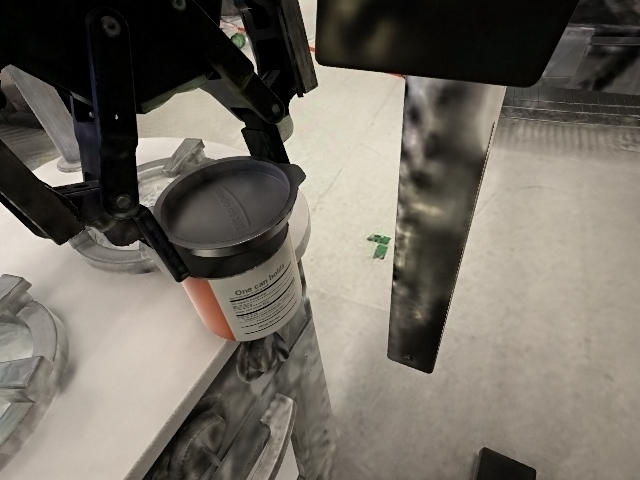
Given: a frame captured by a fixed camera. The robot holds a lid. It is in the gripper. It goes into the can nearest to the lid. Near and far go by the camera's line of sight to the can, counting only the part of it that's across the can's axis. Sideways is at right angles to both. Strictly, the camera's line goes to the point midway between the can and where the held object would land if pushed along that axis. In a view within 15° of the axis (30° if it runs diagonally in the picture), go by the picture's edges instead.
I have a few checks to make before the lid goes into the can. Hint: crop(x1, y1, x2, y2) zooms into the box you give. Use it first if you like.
crop(60, 100, 340, 380)
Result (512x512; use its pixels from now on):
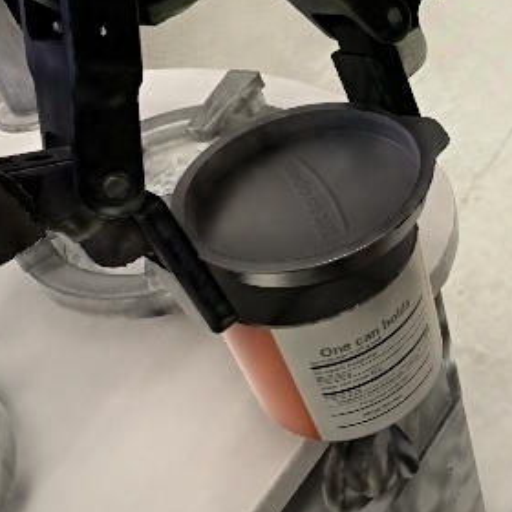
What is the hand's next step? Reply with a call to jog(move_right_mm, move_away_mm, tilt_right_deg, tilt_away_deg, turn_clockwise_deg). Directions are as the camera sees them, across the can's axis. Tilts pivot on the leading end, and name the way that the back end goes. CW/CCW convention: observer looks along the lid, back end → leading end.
jog(-4.8, 9.8, 0, 1, 0)
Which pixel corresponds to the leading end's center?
(311, 200)
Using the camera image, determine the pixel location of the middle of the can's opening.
(307, 243)
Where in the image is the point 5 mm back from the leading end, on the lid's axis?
(306, 185)
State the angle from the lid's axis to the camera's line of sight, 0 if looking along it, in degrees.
52°
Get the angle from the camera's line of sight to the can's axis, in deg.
50°
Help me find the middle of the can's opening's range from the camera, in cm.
20.9 cm
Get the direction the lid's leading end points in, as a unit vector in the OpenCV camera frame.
[0.10, 0.70, 0.71]
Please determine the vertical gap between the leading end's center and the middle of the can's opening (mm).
21.3 mm
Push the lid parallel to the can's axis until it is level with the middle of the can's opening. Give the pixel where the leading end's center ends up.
(331, 258)
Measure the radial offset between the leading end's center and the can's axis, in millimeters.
10.9 mm
